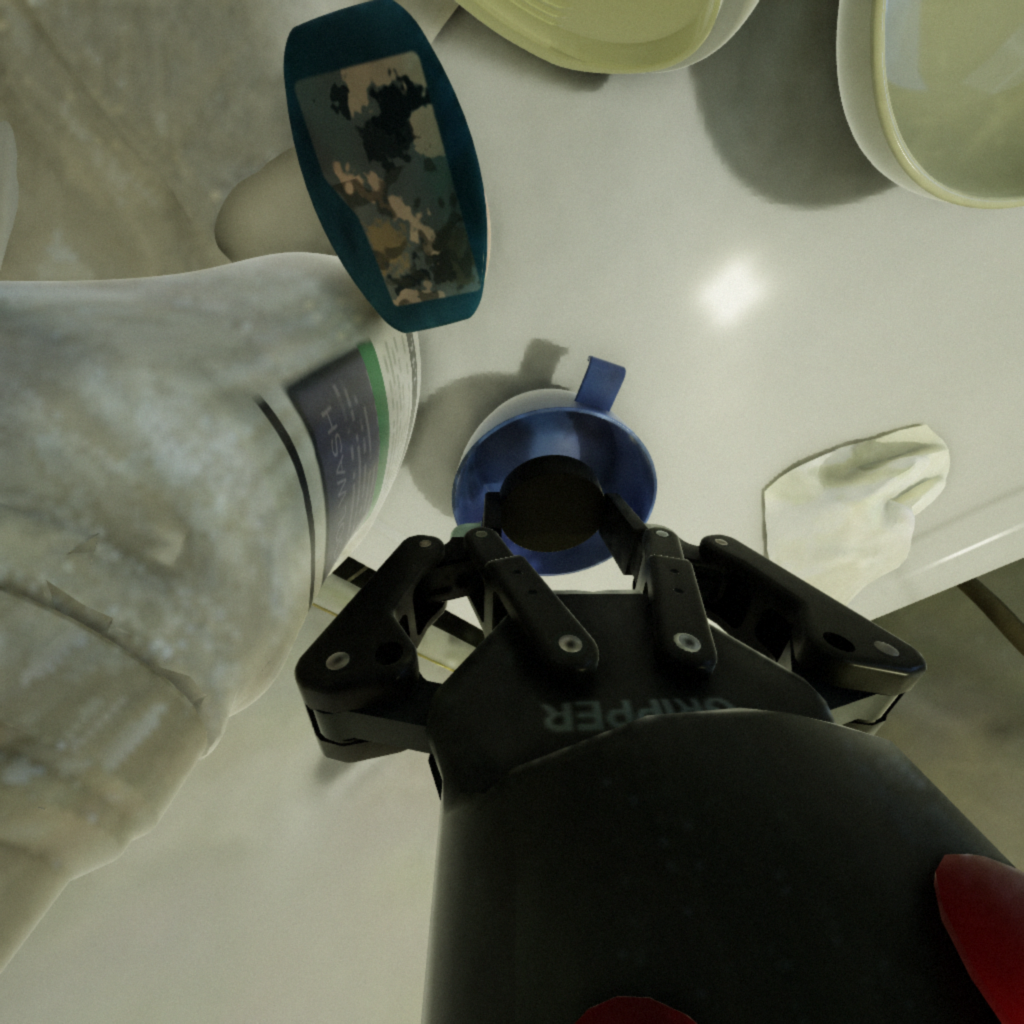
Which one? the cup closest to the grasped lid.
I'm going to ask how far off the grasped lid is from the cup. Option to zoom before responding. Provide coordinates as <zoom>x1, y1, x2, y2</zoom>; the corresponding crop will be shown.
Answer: <zoom>350, 350, 710, 710</zoom>
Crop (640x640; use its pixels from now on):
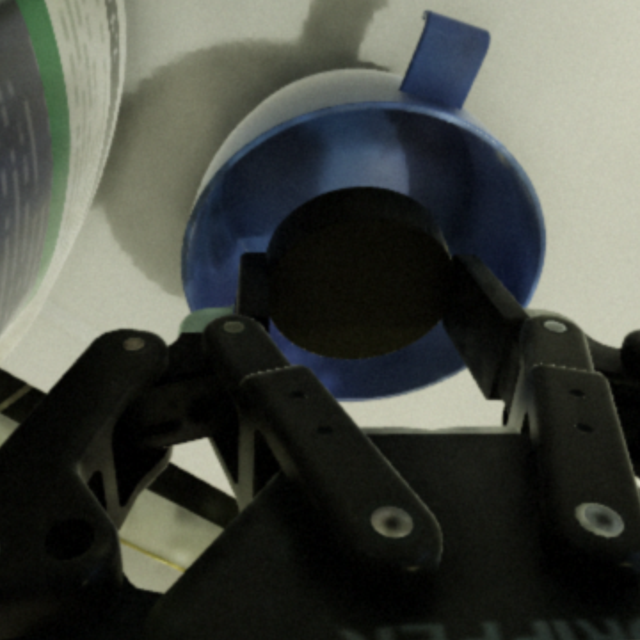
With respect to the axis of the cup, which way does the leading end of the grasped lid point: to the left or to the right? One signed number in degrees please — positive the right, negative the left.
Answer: -0.6
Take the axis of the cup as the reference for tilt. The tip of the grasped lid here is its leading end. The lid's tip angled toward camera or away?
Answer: toward
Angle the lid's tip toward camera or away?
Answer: away
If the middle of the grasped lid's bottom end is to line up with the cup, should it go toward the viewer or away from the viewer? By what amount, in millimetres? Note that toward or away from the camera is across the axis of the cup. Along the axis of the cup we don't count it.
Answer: 11 mm away
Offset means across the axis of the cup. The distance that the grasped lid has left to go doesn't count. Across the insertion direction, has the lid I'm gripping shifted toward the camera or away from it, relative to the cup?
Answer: It has shifted toward the camera.
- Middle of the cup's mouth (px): (361, 277)
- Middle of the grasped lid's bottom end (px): (354, 261)
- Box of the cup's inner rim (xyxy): [186, 109, 538, 398]
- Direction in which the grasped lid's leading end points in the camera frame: [-0.04, -0.67, 0.74]
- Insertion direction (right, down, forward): [-0.01, -0.59, 0.81]
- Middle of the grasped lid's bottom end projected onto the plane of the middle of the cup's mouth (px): (351, 247)
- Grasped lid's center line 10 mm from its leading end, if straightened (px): (357, 282)
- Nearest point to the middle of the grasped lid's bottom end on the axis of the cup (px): (363, 292)
